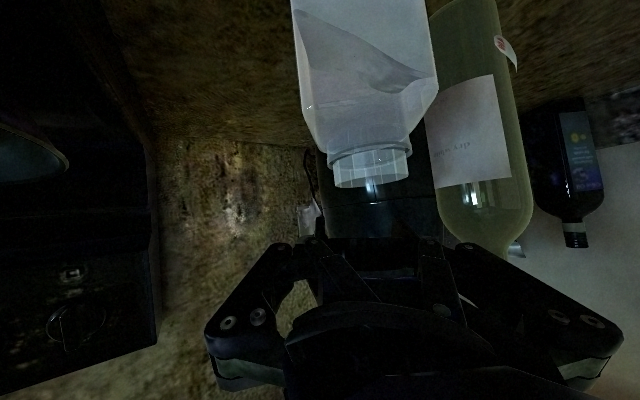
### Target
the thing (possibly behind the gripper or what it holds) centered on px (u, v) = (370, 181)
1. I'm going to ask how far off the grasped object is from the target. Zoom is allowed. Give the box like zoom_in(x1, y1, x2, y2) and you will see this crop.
zoom_in(280, 130, 450, 300)
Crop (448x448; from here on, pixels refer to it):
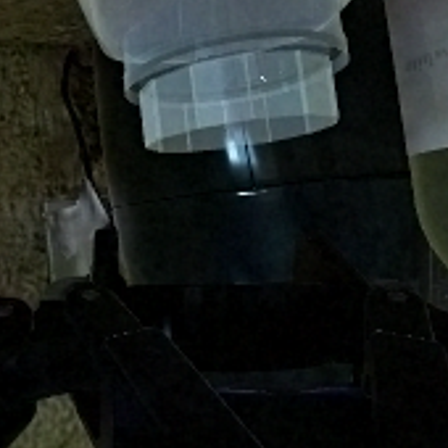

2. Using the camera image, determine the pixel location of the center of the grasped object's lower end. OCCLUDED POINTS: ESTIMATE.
[216, 285]

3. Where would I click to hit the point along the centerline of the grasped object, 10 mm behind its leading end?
[218, 322]

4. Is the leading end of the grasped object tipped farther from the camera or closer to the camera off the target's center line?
Farther

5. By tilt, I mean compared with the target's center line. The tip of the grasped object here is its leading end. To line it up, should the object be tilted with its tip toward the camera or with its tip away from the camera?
Tilt it 8.3° with its tip toward the camera.

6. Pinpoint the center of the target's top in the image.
[239, 135]

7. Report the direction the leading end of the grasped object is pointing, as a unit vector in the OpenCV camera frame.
[-0.01, -0.98, 0.20]

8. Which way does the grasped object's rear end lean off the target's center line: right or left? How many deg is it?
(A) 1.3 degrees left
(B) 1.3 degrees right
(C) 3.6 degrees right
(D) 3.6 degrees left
D

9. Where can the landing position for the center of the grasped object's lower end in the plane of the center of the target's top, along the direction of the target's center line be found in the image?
[199, 146]

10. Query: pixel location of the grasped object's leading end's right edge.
[322, 283]

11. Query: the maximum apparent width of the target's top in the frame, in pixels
194

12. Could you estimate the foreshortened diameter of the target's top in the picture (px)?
26

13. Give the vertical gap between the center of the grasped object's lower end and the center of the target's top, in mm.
39.0

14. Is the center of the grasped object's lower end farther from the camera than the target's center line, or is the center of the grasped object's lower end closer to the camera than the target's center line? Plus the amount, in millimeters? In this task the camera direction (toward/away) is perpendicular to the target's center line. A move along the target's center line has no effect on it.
Can't tell exactly from this view: probably between 6.0 mm farther and 27.0 mm farther. I'd look again from closer, or from another side.

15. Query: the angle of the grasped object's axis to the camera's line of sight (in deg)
89.0
